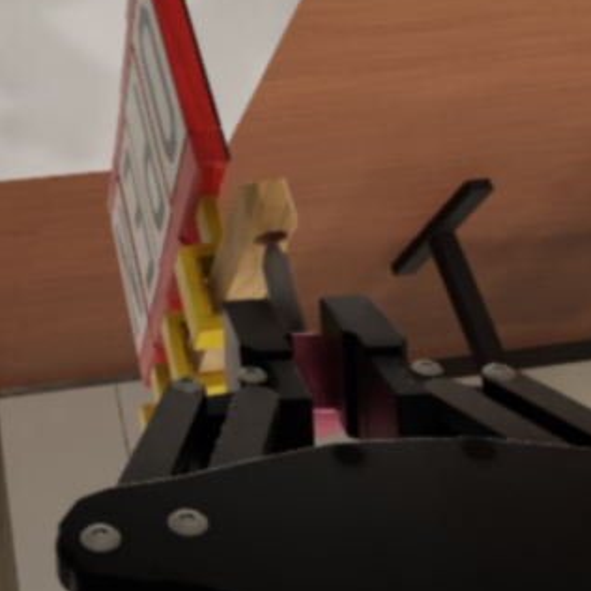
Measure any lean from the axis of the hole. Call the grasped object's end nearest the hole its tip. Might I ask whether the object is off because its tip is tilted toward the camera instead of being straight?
No
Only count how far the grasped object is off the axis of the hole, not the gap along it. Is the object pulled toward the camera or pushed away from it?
pulled
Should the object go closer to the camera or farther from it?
Farther
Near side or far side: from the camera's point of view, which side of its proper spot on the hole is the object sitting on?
Near side
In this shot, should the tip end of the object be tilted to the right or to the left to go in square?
It should be tilted to the left.
